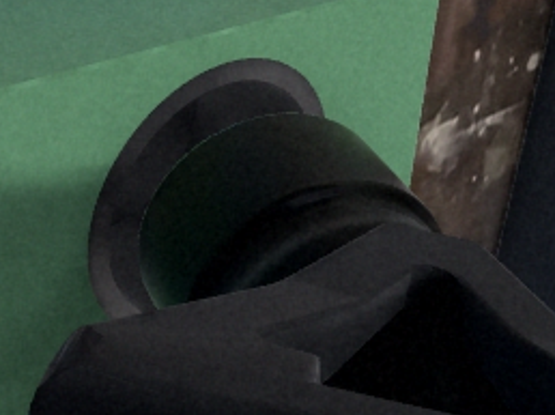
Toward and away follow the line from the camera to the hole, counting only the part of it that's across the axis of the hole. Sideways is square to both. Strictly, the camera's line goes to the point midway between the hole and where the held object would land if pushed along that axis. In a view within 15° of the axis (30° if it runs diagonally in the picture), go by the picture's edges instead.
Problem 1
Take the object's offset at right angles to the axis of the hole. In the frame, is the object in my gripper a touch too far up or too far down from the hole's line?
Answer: up
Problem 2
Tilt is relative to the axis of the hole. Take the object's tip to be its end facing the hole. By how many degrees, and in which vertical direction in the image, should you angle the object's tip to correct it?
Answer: 14° down
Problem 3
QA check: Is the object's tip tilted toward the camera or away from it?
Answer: The tip is tilted 15° away from the camera.
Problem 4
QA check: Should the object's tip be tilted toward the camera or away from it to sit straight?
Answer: The tip should be tilted 15° toward the camera.
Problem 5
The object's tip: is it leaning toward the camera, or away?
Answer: away
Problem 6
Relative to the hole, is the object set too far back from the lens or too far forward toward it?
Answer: Too far forward toward the lens, 3.7 mm.
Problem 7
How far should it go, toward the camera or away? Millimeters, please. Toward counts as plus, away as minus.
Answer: -3.7 mm
